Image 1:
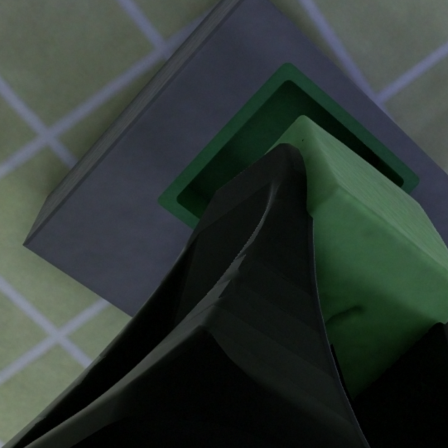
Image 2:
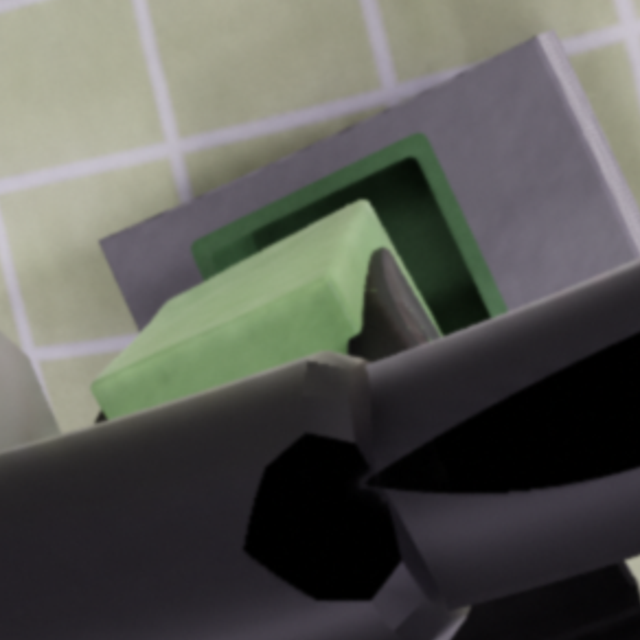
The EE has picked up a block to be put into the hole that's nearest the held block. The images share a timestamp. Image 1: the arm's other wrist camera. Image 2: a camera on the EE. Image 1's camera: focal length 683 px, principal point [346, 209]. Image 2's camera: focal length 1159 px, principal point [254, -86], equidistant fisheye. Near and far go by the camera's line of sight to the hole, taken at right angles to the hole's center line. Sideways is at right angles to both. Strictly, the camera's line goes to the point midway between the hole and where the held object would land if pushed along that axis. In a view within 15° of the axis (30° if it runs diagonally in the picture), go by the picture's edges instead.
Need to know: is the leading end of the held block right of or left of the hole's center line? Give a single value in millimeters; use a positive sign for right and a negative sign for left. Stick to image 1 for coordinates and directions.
0
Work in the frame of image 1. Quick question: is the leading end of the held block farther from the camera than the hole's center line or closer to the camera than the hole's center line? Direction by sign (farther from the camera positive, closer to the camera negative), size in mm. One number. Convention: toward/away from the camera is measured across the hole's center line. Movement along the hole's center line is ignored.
0
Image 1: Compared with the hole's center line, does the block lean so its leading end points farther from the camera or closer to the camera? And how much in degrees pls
5° closer
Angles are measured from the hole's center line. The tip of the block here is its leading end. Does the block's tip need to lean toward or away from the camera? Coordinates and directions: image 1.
It needs to lean away from the camera.
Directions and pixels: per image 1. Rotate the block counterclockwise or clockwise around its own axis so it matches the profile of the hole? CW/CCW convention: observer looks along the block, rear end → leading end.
Clockwise
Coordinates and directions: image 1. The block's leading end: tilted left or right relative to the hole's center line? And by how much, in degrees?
4° right
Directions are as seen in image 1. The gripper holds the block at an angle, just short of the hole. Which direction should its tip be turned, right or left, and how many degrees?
Left, 4 degrees
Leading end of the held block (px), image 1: [311, 219]
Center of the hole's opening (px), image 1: [294, 190]
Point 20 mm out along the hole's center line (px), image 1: [311, 217]
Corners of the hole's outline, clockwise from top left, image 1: [289, 72], [406, 181], [299, 295], [174, 199]
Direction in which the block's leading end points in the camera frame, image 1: [-0.22, -0.43, 0.87]
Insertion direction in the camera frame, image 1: [-0.25, -0.32, 0.91]
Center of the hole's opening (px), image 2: [355, 311]
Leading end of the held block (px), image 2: [316, 349]
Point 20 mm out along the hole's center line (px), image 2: [322, 344]
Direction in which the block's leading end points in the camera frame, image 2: [0.23, 0.02, 0.97]
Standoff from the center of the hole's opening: 22 mm
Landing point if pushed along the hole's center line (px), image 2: [353, 312]
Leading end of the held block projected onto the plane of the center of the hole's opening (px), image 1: [293, 189]
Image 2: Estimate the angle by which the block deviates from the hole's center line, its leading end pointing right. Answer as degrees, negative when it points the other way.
-6
